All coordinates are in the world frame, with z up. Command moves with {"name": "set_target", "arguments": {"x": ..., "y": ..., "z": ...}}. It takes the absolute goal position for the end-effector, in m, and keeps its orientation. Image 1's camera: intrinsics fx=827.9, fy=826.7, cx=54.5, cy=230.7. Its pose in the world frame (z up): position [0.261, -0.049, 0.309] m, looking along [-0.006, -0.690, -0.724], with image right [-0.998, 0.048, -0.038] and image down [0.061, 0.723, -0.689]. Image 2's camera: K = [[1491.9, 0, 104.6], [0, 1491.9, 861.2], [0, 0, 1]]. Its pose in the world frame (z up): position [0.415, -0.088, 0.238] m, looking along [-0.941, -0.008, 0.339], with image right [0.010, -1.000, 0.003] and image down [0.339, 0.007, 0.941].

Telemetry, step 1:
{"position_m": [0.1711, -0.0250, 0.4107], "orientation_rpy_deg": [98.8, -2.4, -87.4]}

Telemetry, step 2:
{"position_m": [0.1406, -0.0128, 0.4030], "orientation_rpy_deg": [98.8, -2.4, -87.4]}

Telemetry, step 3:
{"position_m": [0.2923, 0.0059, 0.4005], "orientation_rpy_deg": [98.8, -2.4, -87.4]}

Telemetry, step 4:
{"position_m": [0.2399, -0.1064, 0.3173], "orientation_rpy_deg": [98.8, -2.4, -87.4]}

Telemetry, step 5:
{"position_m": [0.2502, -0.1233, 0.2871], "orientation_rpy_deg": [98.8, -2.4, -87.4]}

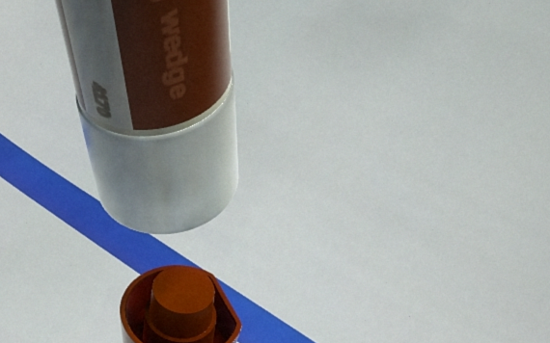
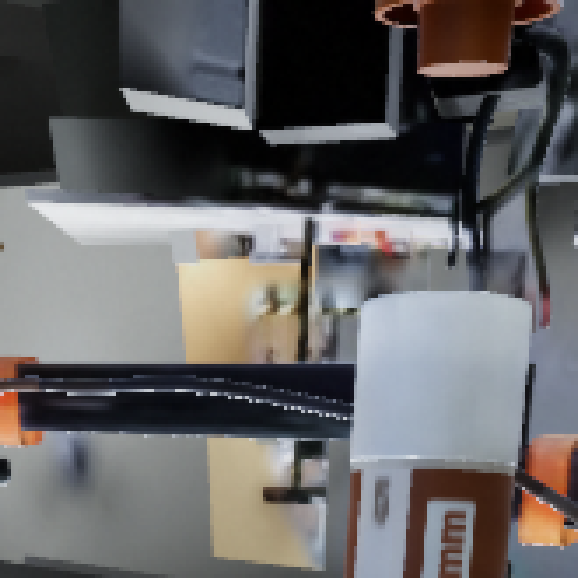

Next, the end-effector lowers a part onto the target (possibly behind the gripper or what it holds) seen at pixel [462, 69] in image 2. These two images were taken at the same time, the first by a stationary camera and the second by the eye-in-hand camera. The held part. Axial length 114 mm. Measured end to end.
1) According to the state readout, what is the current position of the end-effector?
[0.2502, -0.1233, 0.2871]

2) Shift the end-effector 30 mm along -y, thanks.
{"name": "set_target", "arguments": {"x": 0.2502, "y": -0.1533, "z": 0.2871}}
